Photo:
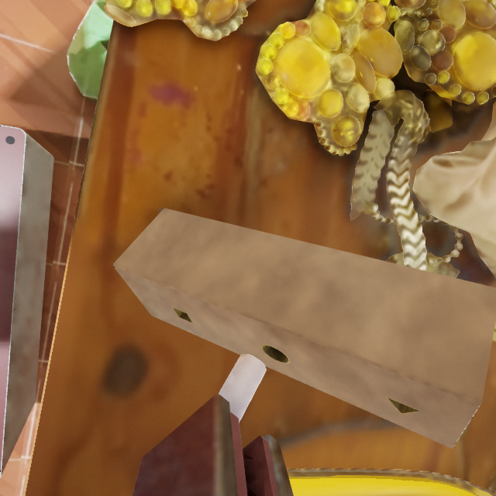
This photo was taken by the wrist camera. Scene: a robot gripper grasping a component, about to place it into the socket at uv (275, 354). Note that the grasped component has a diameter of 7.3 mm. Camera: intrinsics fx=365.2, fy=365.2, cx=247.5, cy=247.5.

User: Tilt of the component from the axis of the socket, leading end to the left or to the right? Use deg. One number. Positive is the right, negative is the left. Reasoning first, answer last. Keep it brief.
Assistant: Leading end at (254, 361)
10 mm back along its center line: (233, 398)
If it were straight, that would be at (233, 398)
The difference has a component of 0.1 px to the left
At about 4.37 px/mm, that's 0.1 / 4.37 = 0.0 mm
Its rear end leans asin(0.0 / 10) = 0° that way
Answer: 0
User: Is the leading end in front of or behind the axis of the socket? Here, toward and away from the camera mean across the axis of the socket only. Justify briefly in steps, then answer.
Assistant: Leading end at (254, 361), socket at (275, 354)
Gap along the axis ≈ 8.4 mm
Pushed straight in, it lands at (269, 332)
Its miss has a component of 15.8 px toward the viewer
Scale that way ≈ 1.29 px/mm
Offset = 15.8 / 1.29 = 12.2 mm
Answer: In front
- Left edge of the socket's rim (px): (262, 346)
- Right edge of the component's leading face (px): (267, 368)
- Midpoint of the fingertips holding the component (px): (211, 454)
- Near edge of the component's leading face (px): (256, 356)
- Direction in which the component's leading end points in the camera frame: [0.49, -0.71, 0.51]
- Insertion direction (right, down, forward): [0.48, -0.71, 0.51]
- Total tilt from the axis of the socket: 0°
